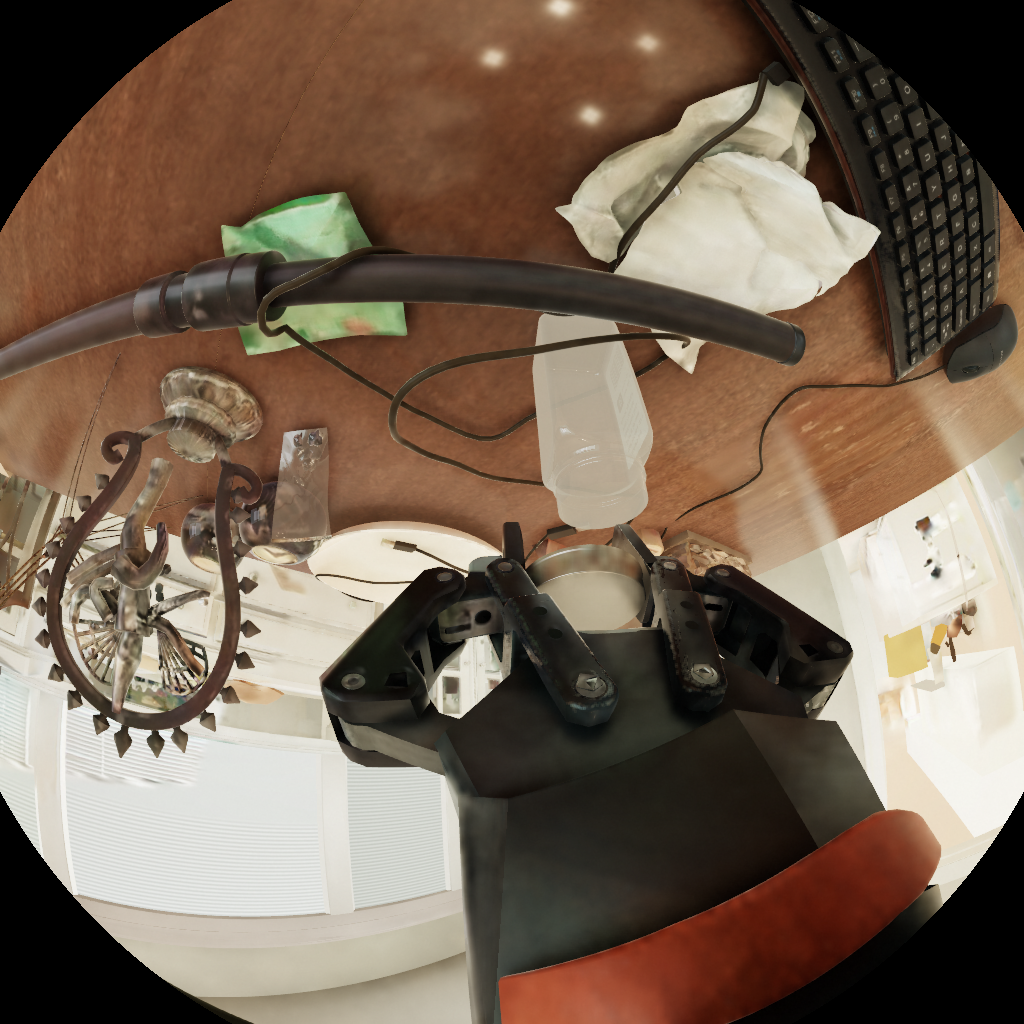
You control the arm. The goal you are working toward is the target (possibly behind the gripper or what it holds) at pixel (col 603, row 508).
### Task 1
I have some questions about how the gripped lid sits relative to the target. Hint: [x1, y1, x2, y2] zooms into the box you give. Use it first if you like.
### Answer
[480, 400, 750, 670]
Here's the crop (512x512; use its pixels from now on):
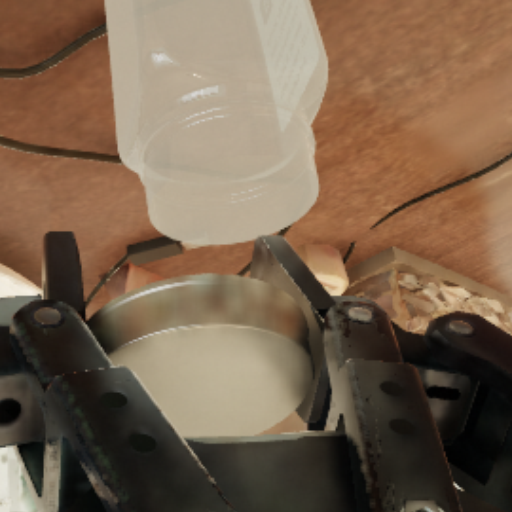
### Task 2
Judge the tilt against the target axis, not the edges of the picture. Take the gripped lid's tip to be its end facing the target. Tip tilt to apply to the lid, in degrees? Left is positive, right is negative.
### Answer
-2°
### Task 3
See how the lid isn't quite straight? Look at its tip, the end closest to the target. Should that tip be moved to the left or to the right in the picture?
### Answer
Right
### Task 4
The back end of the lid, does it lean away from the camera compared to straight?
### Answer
No
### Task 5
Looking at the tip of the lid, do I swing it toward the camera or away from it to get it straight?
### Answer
Toward
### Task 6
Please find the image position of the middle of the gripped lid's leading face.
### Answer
(190, 349)
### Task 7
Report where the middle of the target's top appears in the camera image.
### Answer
(234, 205)
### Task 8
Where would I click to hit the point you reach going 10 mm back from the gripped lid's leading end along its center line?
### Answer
(196, 394)
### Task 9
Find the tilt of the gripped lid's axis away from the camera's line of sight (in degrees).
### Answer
56 degrees
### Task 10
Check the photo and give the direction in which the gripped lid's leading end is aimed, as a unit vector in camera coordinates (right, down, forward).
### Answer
[-0.01, -0.70, 0.71]
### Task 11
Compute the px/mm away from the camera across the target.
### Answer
2.3
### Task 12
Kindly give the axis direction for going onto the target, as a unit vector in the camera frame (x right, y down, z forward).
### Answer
[-0.05, -0.87, 0.50]
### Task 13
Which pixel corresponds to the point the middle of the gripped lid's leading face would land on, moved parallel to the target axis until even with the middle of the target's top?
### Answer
(172, 209)
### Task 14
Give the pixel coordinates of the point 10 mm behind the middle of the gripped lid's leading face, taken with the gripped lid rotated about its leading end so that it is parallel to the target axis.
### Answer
(196, 400)
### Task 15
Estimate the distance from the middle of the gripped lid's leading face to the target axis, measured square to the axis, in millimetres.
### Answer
13.3 mm
